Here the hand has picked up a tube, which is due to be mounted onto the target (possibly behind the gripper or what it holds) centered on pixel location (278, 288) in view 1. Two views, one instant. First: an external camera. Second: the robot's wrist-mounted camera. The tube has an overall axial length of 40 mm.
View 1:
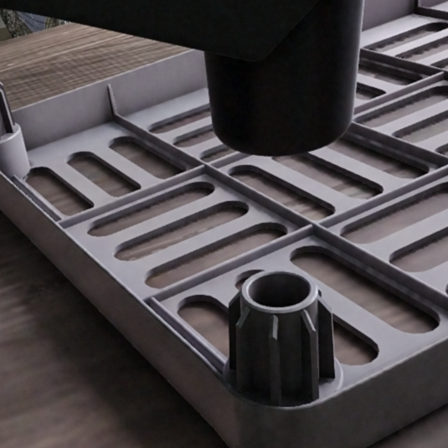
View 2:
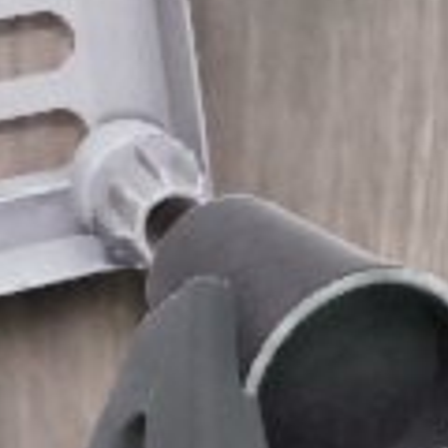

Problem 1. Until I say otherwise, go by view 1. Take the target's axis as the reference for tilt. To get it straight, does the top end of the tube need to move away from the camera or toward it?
Away

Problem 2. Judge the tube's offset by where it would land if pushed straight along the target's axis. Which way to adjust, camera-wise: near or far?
Near.

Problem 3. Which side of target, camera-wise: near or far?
Far.

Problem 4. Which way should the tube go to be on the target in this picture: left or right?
left

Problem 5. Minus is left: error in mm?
0.8 mm
